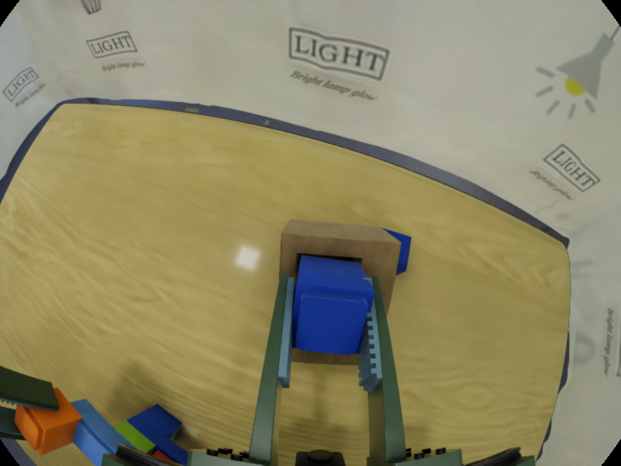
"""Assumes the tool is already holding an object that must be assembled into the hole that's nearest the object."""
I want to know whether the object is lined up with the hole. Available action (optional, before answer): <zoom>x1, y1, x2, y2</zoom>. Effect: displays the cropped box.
<zoom>270, 220, 390, 340</zoom>
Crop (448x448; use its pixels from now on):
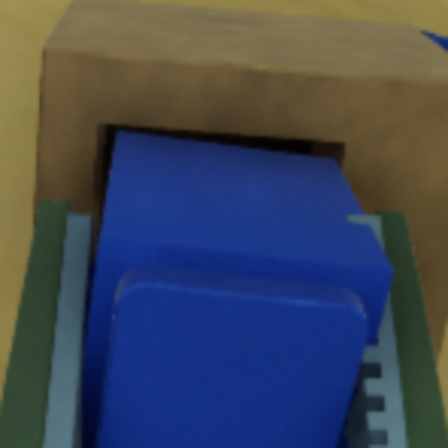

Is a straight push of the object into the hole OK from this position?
No. Twist the object 3 degrees counterclockwise, as seen from its rear end. Then guide it straight in.

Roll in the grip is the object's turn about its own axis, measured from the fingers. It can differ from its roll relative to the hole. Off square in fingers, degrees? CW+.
+5°

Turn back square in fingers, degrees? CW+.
-5°
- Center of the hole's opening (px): [210, 248]
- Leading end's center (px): [210, 246]
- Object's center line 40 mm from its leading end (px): [226, 388]
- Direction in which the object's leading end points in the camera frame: [0.01, -0.20, 0.98]
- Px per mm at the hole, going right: 6.7
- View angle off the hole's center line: 24 degrees
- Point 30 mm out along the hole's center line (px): [220, 346]
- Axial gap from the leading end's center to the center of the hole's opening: 1 mm
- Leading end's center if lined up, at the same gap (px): [210, 249]
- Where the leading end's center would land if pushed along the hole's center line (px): [210, 244]
